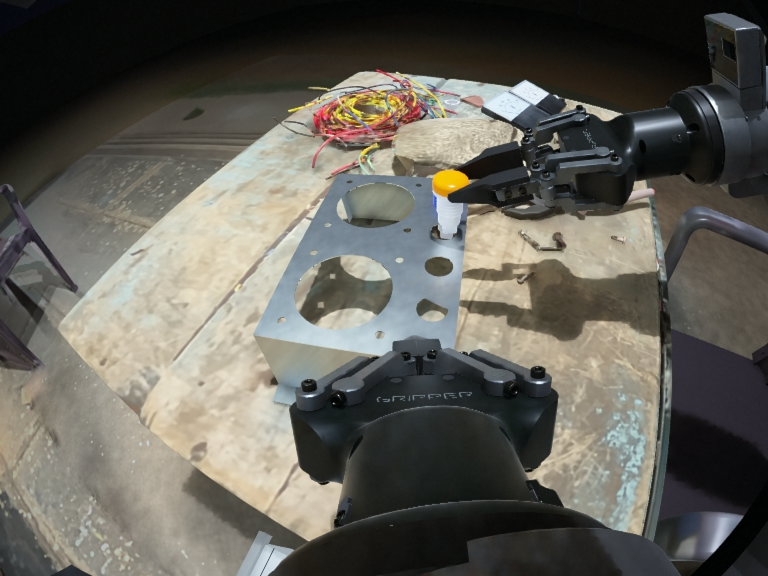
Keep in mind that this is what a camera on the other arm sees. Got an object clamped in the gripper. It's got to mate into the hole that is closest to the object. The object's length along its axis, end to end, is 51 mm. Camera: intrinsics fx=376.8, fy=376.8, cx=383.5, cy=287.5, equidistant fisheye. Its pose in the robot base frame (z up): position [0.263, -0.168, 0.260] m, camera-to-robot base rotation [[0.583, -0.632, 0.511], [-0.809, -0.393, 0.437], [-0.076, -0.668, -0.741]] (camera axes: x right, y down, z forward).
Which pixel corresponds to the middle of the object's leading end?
(448,229)
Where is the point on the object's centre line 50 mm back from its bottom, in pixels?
(451,177)
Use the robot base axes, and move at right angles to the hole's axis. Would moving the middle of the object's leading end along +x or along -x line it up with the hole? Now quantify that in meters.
-x, 0.001 m
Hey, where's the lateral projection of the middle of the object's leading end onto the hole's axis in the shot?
(444,228)
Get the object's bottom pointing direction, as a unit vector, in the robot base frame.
[0.02, 0.01, -1.00]
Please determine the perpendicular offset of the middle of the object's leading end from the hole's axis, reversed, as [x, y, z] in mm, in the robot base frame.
[-1.5, 3.2, 0.0]
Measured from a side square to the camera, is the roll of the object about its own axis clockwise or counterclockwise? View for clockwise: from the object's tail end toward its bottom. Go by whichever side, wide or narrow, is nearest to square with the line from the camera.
Counterclockwise
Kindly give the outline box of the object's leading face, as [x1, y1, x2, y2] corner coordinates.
[440, 223, 456, 234]
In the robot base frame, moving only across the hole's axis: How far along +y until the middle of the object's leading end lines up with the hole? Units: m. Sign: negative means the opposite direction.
0.003
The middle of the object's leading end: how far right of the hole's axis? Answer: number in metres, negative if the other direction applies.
0.004
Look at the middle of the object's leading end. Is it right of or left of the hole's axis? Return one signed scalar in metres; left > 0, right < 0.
-0.004
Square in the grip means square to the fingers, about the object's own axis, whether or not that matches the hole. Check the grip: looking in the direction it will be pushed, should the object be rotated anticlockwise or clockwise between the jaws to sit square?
It should be rotated clockwise between the jaws.
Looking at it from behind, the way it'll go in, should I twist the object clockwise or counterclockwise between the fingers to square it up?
clockwise
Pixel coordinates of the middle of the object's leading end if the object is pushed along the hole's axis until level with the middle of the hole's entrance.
(448,231)
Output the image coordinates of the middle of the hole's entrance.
(444,231)
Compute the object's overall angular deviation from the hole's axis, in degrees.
1°
